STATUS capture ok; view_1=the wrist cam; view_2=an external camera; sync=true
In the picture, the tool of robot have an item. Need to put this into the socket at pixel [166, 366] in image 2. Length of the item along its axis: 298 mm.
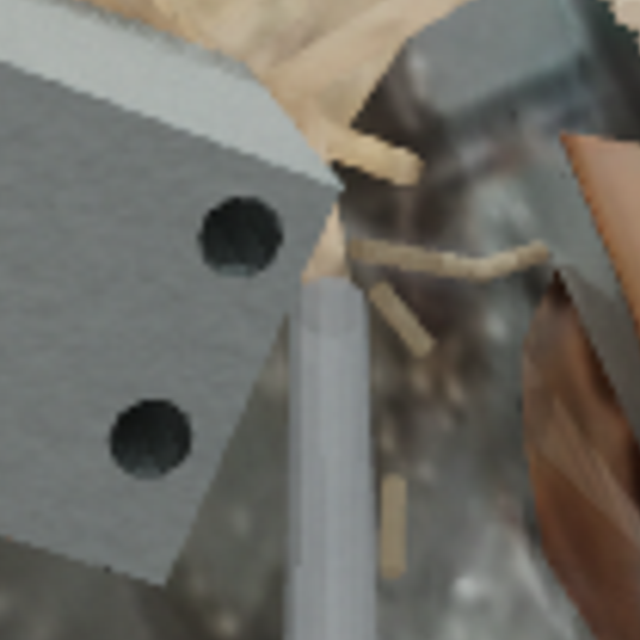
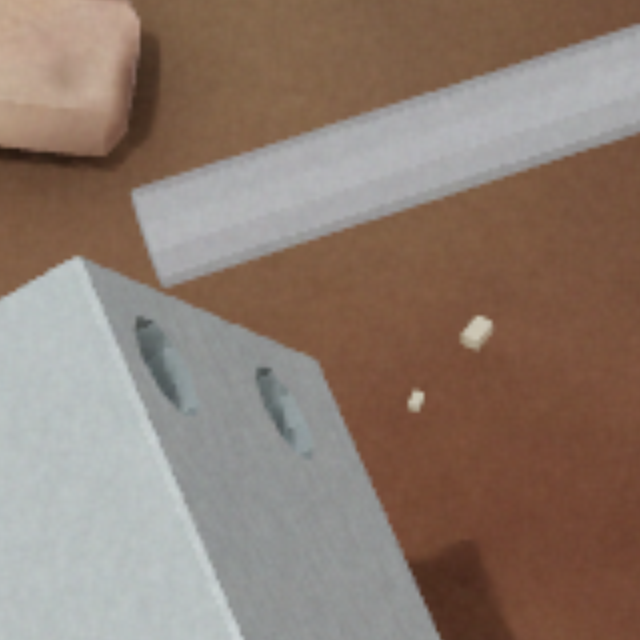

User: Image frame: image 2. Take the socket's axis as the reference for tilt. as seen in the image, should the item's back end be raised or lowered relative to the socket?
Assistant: it should be raised.
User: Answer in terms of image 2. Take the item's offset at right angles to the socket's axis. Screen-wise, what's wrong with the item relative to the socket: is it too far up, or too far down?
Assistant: It's too far up on the screen.
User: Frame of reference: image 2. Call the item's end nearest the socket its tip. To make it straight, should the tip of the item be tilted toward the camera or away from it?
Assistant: The tip should be tilted 15.6° away from the camera.
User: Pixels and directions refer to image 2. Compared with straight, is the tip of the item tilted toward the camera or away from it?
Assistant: The tip is tilted 15.6° toward the camera.
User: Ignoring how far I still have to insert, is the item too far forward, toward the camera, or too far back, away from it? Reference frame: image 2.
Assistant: It's too far back.
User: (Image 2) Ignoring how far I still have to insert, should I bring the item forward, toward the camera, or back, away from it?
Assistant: I should bring it forward.
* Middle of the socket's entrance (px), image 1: [240, 237]
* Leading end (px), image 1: [328, 306]
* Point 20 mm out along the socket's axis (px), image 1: [287, 312]
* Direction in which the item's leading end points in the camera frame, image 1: [-0.03, -0.46, 0.89]
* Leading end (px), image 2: [146, 239]
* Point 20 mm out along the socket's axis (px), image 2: [414, 225]
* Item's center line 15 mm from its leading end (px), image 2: [349, 173]
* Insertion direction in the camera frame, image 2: [-0.85, 0.46, 0.26]
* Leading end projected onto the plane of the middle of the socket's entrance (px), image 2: [131, 248]
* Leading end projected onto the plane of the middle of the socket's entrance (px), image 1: [325, 301]
